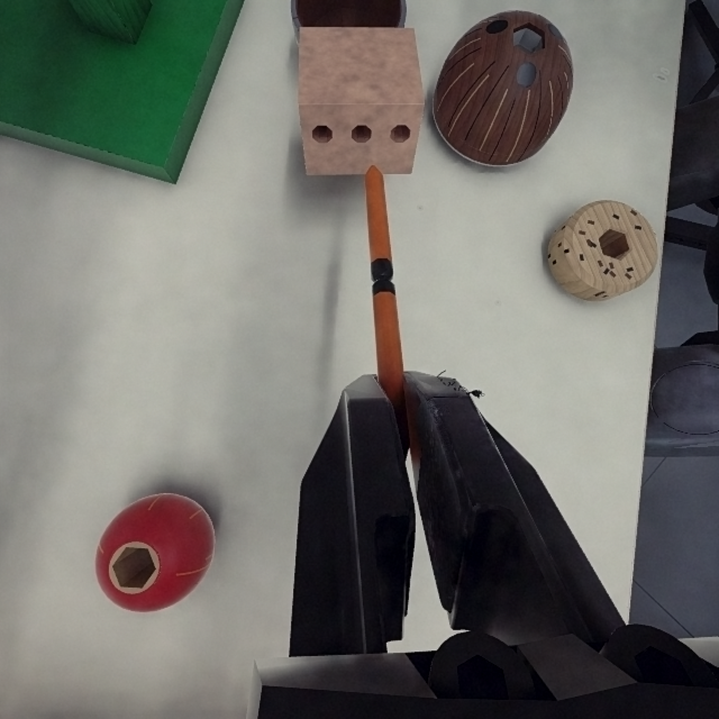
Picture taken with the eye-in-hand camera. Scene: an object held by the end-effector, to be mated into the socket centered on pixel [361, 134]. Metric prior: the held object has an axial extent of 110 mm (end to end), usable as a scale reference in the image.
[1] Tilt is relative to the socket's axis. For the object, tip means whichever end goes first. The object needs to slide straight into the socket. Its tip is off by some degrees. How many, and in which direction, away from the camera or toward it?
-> 9.7 degrees, away from the camera.
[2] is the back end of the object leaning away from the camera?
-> no
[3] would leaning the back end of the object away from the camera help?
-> yes
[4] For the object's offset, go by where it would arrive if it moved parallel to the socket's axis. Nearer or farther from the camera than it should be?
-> nearer
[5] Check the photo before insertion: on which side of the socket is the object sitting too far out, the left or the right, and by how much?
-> The right, 3.5 mm
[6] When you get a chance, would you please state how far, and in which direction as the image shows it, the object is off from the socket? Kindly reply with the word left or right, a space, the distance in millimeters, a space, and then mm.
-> right 3.5 mm
